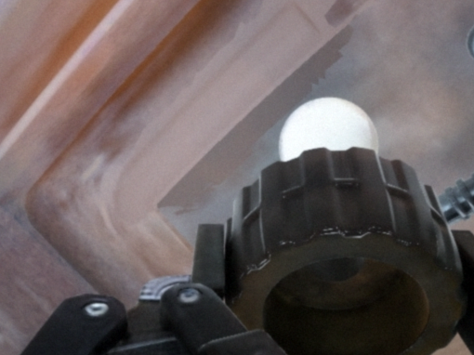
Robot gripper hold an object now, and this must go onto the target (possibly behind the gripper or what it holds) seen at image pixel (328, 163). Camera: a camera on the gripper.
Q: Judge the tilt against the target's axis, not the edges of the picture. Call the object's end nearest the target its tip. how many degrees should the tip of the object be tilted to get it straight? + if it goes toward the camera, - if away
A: -14°
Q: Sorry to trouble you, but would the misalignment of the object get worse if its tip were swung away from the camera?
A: No
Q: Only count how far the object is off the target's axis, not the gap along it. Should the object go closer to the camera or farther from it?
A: Closer
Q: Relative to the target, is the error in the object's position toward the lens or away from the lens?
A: Away from the lens
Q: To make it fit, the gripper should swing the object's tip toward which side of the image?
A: Right
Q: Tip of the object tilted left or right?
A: Left
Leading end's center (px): (331, 233)
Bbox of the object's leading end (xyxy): [226, 144, 442, 304]
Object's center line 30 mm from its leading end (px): (343, 312)
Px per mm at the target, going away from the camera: 2.7
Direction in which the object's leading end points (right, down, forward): [0.08, -0.58, 0.81]
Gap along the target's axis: 40 mm
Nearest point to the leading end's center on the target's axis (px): (328, 211)
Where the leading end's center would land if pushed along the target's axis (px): (330, 181)
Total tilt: 14°
